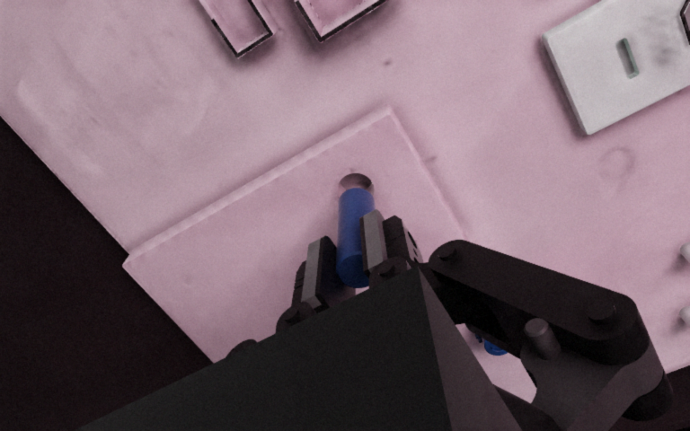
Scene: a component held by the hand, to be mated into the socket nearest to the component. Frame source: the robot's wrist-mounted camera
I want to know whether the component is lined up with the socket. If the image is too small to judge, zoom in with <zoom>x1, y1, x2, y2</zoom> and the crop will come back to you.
<zoom>280, 100, 450, 270</zoom>
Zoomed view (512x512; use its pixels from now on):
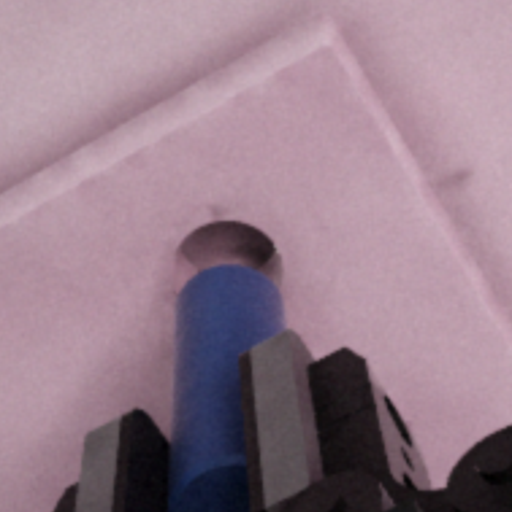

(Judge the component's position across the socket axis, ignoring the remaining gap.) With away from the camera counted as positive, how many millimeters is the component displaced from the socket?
-2 mm

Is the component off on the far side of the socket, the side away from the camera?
No

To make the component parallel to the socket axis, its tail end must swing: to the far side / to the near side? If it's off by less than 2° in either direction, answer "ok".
ok

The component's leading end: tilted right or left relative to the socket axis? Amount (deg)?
left, 1°

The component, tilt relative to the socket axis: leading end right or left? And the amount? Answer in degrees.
left, 1°

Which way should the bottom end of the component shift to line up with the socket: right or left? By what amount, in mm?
0 mm

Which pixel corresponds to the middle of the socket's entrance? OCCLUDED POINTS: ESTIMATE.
(227, 271)

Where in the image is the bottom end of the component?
(229, 311)

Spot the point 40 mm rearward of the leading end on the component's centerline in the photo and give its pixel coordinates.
(234, 472)

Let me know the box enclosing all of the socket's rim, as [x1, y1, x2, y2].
[173, 221, 281, 319]

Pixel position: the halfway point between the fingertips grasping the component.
(233, 468)

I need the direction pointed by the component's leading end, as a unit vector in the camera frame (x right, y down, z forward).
[0.00, -0.49, 0.87]

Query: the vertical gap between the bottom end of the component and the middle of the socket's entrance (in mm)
16 mm

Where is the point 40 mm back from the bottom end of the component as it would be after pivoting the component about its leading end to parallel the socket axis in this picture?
(227, 468)

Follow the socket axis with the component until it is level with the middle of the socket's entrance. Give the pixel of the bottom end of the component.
(230, 260)

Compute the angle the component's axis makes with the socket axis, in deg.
1°

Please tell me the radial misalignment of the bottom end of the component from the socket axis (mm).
2 mm
